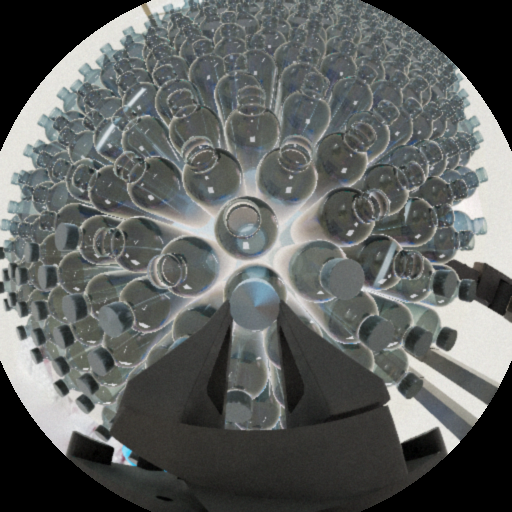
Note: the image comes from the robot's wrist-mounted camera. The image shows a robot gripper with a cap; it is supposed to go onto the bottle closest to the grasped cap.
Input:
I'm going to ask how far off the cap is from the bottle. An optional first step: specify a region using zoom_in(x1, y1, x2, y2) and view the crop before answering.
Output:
zoom_in(170, 240, 300, 370)
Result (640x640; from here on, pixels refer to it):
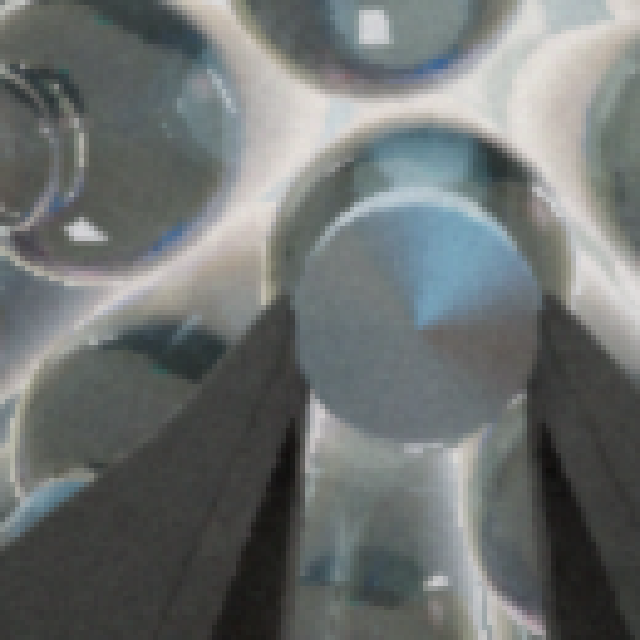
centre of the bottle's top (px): (417, 371)
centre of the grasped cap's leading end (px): (416, 296)
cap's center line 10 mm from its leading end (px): (416, 314)
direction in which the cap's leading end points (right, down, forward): [-0.01, 0.01, 1.00]
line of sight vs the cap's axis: 13°
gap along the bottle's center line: 5 mm
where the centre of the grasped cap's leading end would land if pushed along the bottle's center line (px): (416, 287)
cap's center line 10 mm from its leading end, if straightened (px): (415, 317)
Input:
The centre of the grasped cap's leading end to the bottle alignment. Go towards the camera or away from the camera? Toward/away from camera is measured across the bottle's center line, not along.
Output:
away
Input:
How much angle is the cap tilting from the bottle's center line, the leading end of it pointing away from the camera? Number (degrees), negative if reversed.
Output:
+2
